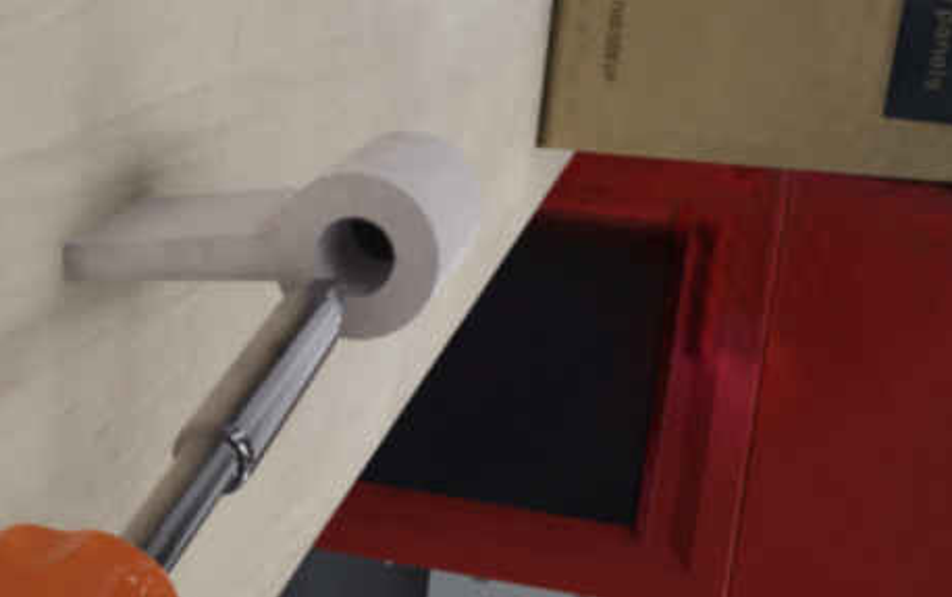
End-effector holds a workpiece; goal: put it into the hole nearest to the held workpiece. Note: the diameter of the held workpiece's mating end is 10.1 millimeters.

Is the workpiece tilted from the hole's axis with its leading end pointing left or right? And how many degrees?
right, 1°
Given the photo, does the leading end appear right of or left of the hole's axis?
left
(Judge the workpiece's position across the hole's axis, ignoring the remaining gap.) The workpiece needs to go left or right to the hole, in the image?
Right
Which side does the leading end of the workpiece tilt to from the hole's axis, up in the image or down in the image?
up
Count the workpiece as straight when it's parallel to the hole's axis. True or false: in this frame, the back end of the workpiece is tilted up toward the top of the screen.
False
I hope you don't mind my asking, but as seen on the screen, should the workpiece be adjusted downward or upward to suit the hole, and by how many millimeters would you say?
Upward, 3.6 mm
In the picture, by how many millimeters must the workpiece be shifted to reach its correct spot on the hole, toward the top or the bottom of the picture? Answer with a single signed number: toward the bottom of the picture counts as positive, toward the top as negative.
-3.6 mm
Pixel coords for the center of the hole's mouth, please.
(354,257)
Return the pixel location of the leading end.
(334,285)
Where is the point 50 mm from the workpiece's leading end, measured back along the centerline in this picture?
(236,421)
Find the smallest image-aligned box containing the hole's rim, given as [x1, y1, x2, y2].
[314, 217, 394, 297]
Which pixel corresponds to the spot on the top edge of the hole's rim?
(354,217)
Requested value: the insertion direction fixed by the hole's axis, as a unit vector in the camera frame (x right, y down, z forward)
[0.23, -0.19, 0.95]
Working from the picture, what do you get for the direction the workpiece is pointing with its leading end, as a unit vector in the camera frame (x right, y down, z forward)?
[0.25, -0.31, 0.92]
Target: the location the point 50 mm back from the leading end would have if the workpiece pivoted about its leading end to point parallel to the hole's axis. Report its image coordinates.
(245,373)
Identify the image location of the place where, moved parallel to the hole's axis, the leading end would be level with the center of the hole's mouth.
(340,279)
